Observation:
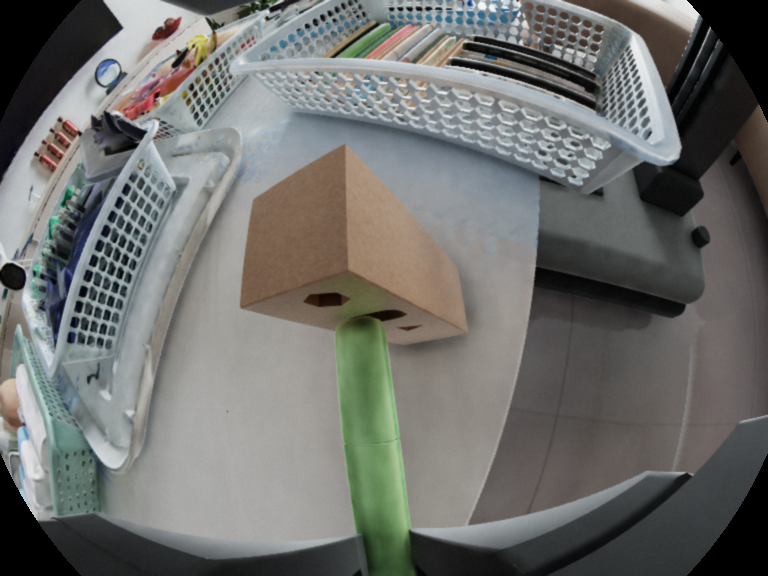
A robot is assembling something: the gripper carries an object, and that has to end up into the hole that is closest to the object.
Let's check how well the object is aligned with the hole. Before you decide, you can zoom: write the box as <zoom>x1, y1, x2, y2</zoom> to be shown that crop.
<zoom>220, 250, 460, 490</zoom>
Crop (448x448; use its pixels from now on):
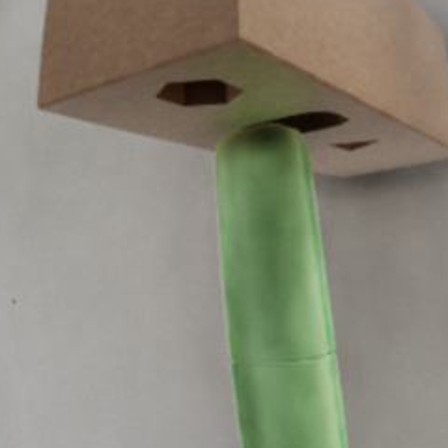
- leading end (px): (258, 131)
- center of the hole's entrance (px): (293, 126)
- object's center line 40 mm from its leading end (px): (283, 371)
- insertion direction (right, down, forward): [-0.08, -0.94, 0.33]
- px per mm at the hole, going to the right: 5.9
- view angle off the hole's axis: 76°
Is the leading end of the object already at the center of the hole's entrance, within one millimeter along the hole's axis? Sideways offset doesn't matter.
yes
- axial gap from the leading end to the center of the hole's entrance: 1 mm
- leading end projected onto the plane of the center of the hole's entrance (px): (258, 128)
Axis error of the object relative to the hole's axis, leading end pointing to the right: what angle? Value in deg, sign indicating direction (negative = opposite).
-2
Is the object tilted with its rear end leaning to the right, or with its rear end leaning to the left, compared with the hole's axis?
right
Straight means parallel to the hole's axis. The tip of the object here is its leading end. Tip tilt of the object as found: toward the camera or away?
As found, the tip is tilted 3° away from the camera.
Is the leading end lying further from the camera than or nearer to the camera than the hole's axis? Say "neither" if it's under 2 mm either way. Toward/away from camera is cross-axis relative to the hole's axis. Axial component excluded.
neither
